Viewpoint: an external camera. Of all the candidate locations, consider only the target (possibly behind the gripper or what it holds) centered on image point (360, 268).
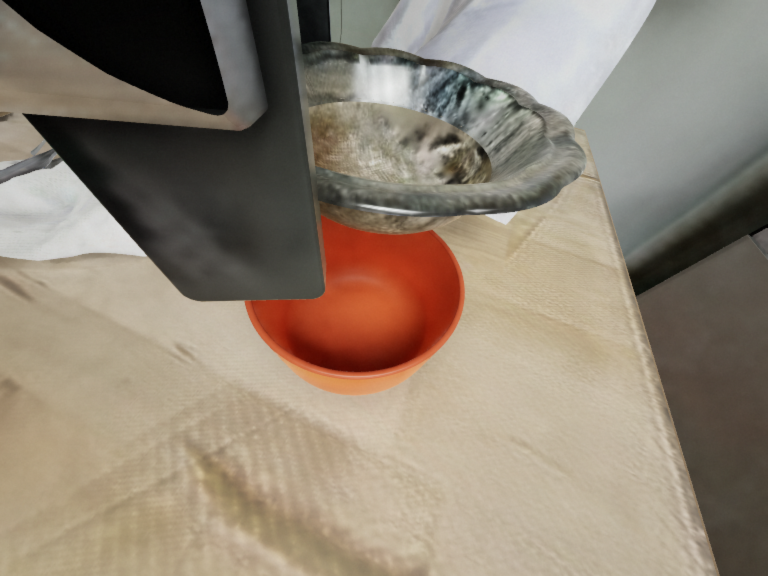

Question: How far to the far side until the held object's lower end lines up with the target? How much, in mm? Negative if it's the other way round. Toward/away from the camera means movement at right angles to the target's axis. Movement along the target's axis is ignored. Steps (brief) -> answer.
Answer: Bottom at x=381, y=196, target at x=360, y=268
Gap along the axis ≈ 16.5 mm
Pushed straight in, it lands at x=377, y=233
Its miss has a component of 36.0 px to the far side
Scale that way ≈ 1.94 px/mm
Offset = 36.0 / 1.94 = 18.6 mm
Answer: -18.6
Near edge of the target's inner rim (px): x=349, y=372
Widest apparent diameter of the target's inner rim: 210 px
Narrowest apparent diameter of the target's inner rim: 166 px
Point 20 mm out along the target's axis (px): x=362, y=222
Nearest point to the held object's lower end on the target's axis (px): x=362, y=231
